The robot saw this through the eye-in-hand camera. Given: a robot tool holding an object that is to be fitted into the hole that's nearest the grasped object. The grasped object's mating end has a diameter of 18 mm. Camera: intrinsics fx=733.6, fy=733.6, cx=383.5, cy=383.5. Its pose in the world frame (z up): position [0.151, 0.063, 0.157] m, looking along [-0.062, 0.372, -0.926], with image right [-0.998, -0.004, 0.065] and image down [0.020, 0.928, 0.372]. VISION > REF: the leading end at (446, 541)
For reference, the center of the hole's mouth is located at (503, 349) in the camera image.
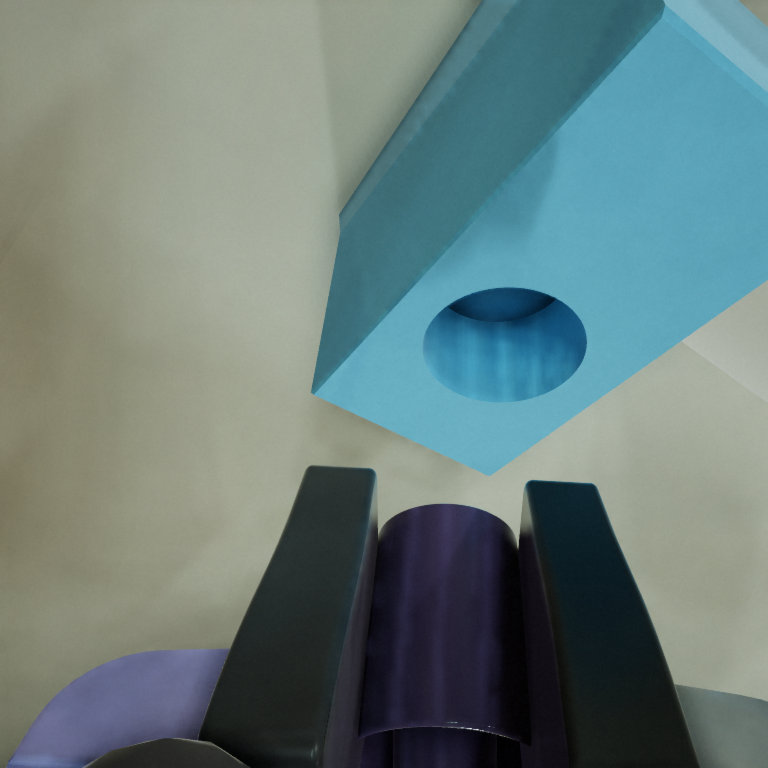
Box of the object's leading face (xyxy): [377, 501, 516, 576]
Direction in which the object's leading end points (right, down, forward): [0.07, -0.72, 0.69]
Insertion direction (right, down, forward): [0.07, -0.74, 0.67]
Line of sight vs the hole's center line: 45°
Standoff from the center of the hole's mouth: 28 mm
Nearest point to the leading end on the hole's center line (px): (513, 531)
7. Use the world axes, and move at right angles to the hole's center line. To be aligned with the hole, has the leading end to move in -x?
Yes
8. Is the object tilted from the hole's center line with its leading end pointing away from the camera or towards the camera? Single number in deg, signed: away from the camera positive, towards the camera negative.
+2
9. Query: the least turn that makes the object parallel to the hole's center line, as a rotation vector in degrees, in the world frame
[-2, 0, 0]
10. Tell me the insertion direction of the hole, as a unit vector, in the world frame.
[-0.13, -0.44, -0.89]
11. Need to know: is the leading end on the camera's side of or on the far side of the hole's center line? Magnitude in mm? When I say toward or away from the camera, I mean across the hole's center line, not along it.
Far side, 2 mm
